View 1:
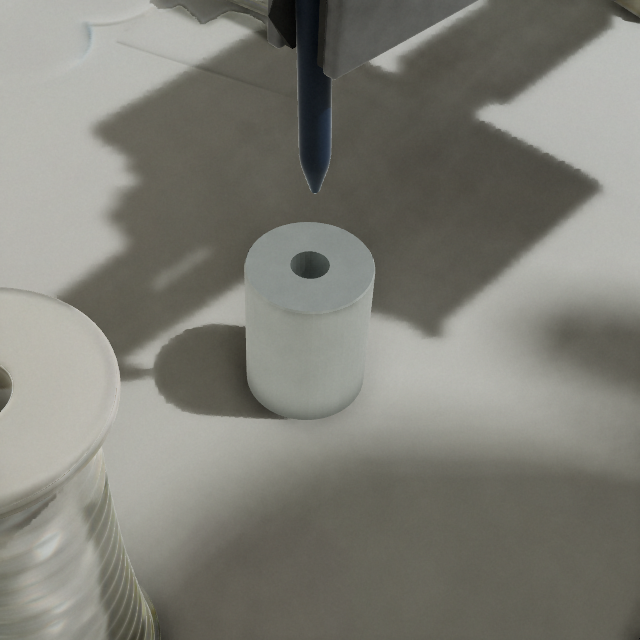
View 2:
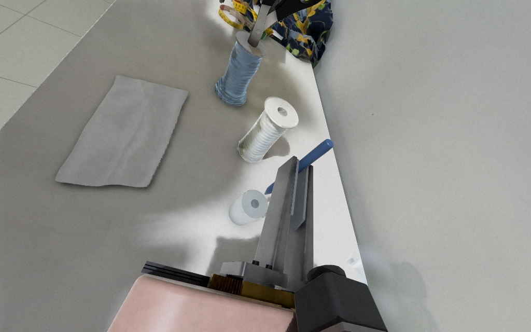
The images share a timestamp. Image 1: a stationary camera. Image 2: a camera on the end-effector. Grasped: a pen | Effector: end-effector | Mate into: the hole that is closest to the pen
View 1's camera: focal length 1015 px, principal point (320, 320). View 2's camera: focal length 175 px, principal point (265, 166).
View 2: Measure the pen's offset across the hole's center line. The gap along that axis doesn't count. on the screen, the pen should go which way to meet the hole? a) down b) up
a
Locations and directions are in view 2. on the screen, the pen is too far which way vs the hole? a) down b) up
b
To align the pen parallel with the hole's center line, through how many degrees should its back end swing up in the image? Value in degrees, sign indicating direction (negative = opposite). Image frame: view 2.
-4
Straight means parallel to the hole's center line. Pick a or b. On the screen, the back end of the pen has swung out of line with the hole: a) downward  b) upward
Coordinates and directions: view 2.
b
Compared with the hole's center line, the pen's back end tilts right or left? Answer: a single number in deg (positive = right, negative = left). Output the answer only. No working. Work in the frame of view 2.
0
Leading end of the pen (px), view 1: (315, 194)
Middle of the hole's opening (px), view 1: (310, 264)
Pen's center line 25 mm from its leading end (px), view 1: (314, 118)
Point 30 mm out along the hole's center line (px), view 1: (313, 182)
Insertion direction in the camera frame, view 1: [-0.04, 0.68, 0.73]
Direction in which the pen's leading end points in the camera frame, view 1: [0.00, 0.64, 0.77]
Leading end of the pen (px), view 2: (264, 194)
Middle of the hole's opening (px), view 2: (255, 203)
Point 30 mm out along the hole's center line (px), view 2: (266, 196)
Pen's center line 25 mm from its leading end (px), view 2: (276, 185)
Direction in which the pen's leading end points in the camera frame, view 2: [-0.48, 0.49, 0.73]
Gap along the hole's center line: 28.7 mm
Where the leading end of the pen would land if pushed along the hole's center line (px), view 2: (253, 201)
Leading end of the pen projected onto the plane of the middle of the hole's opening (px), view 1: (311, 272)
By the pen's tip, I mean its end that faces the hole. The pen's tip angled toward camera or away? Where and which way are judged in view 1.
away
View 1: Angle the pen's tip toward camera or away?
toward
